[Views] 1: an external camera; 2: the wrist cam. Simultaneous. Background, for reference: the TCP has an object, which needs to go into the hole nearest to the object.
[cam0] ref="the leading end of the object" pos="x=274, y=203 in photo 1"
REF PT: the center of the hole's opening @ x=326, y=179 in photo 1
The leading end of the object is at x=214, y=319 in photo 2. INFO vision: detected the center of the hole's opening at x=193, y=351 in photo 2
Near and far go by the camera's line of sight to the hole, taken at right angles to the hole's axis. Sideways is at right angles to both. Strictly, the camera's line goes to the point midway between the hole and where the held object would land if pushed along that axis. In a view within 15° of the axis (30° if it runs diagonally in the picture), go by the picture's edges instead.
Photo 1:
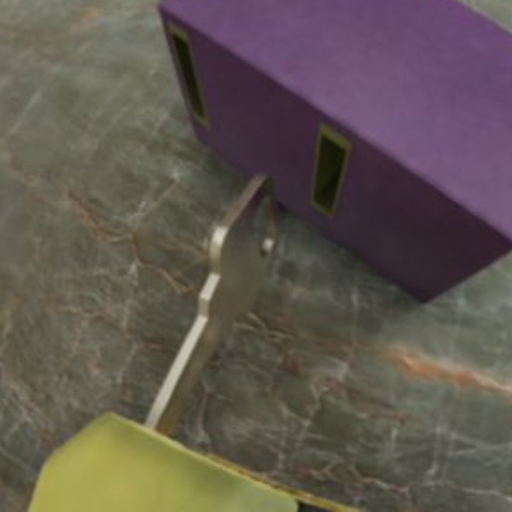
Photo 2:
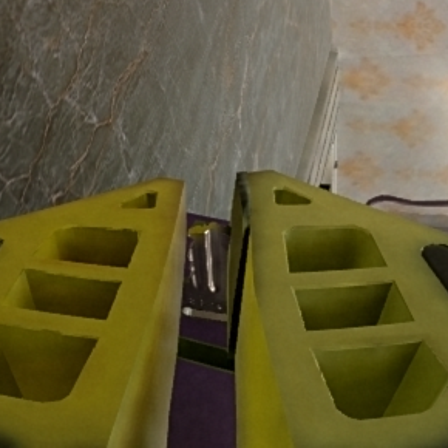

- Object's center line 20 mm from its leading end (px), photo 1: x=223, y=298
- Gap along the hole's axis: 12.5 mm
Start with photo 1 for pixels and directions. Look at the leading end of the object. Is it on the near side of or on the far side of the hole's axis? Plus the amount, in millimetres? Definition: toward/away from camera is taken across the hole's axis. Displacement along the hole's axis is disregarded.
4.9 mm to the near side
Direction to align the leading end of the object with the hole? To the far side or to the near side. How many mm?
4.9 mm to the far side
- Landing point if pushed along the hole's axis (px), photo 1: x=316, y=156
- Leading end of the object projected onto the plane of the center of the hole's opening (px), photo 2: x=221, y=346
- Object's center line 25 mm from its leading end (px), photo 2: x=213, y=282
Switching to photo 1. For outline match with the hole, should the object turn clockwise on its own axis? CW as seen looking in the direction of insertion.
Yes
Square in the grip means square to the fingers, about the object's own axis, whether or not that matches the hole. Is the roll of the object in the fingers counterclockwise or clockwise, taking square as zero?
Clockwise
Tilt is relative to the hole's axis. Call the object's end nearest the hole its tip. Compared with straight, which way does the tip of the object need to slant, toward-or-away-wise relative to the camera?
Toward the camera
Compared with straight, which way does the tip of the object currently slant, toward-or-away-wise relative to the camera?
Away from the camera
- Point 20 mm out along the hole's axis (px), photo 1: x=263, y=255
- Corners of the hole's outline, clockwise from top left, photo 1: x=321, y=133, x=346, y=150, x=331, y=213, x=312, y=200
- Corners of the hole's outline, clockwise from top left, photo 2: x=145, y=327, x=253, y=356, x=246, y=374, x=136, y=343
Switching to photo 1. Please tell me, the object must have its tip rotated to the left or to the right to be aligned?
To the right.
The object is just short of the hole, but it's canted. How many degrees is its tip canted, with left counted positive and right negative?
+11°
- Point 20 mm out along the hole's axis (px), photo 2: x=180, y=305
